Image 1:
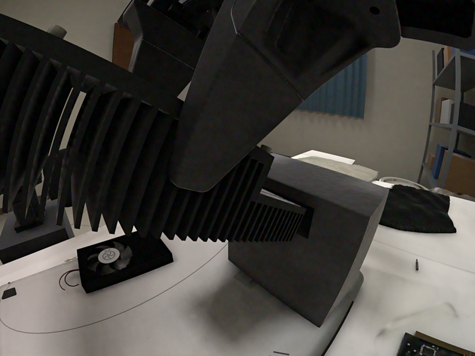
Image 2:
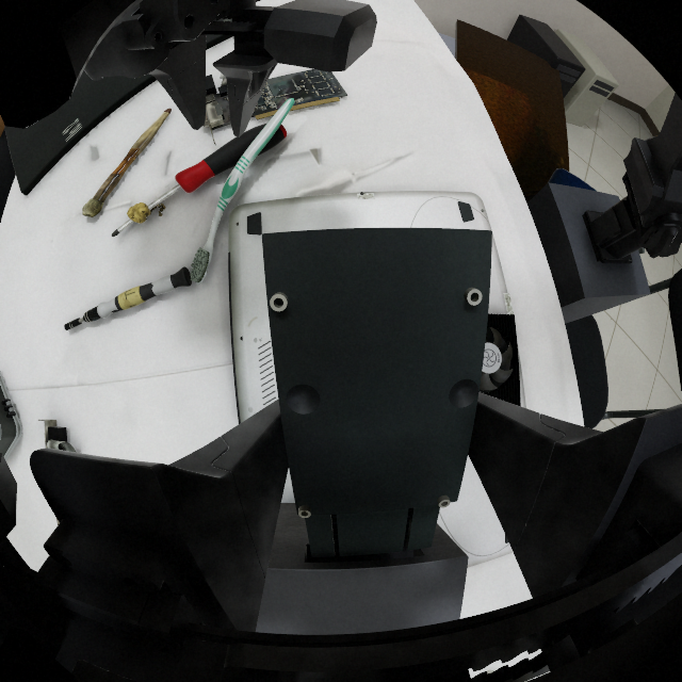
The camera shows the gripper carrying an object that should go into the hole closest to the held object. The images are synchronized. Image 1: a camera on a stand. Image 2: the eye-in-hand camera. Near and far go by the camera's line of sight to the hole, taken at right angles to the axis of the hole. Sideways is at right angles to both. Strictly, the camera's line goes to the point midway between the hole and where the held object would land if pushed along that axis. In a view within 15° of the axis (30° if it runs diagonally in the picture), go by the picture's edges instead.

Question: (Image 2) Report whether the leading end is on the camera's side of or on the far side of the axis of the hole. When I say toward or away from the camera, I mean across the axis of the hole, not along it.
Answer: Camera's side

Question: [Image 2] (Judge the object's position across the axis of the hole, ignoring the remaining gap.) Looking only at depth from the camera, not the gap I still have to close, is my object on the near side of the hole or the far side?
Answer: It's on the near side.

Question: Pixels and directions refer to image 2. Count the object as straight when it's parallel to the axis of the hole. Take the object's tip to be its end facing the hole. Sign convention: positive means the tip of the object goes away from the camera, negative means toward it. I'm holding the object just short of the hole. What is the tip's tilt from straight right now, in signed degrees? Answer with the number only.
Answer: 28
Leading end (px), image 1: [261, 206]
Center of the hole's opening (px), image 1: [273, 206]
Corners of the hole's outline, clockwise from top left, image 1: [244, 178], [314, 208], [307, 239], [243, 204]
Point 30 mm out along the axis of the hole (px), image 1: [238, 222]
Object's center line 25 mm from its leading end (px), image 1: [236, 199]
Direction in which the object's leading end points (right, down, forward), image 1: [0.62, 0.24, 0.74]
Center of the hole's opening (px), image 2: [363, 551]
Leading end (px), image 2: [370, 538]
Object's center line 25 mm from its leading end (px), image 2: [371, 505]
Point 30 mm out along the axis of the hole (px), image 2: [363, 497]
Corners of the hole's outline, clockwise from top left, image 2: [306, 543], [413, 538], [424, 555], [304, 562]
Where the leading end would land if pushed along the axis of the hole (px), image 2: [369, 552]
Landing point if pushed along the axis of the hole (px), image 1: [270, 202]
